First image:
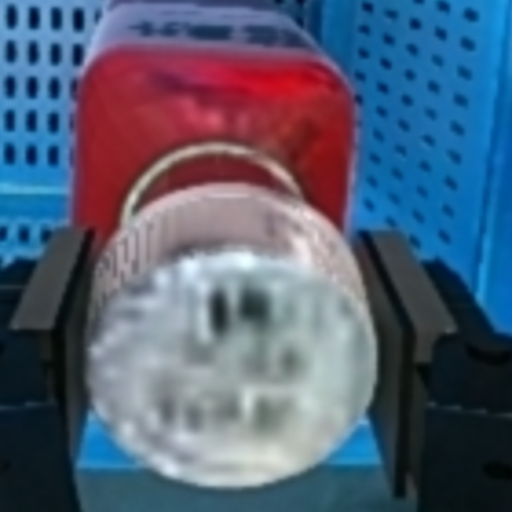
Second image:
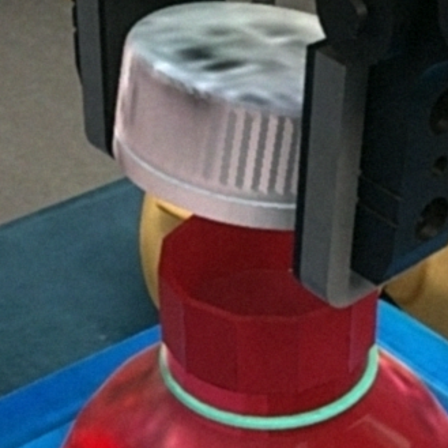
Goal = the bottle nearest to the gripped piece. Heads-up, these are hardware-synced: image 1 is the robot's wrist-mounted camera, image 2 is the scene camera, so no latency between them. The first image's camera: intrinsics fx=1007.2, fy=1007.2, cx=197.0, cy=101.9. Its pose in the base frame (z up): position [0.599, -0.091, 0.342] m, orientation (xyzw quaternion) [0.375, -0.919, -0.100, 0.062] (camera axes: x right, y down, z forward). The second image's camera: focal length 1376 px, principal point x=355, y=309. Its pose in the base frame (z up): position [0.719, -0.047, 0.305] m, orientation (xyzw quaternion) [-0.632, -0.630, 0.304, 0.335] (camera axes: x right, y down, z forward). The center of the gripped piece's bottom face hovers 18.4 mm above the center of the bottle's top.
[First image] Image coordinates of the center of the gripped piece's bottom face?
x=226, y=305

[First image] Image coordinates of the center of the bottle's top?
x=222, y=277

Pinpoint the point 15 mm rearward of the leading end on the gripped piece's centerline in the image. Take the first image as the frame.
x=229, y=369

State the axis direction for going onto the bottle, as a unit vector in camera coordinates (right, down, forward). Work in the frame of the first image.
[-0.04, -0.23, 0.97]

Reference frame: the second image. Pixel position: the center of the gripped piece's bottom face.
x=254, y=160

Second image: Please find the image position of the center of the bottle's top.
x=269, y=256

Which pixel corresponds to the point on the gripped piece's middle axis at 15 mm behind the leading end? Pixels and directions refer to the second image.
x=269, y=62

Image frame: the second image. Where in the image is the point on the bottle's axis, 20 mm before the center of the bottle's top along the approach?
x=269, y=141

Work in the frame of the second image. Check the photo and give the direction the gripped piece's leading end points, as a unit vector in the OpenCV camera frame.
[-0.17, 0.84, 0.51]

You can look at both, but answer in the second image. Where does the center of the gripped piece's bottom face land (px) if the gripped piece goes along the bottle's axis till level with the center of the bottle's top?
x=255, y=266

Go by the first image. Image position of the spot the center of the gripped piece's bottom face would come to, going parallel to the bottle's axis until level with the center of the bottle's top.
x=219, y=257

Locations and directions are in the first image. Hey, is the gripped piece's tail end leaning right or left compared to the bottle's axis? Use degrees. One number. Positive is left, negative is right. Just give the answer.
4

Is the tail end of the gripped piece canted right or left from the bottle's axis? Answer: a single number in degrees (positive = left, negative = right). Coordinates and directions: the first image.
4

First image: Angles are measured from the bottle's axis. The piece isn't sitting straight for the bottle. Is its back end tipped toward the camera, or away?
Away

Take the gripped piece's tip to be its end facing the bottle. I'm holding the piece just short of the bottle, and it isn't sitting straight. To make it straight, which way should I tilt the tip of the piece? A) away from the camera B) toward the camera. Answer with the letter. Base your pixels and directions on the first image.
A

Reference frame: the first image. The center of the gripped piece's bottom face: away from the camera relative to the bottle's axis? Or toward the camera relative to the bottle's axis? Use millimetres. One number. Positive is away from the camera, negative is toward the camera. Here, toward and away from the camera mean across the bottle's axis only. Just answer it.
-3.5

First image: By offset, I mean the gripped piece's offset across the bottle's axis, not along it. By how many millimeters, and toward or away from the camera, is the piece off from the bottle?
3.5 mm toward the camera.

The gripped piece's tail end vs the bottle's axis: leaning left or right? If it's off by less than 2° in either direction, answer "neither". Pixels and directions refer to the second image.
Right

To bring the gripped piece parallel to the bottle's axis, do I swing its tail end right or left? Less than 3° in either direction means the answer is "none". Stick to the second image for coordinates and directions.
Left
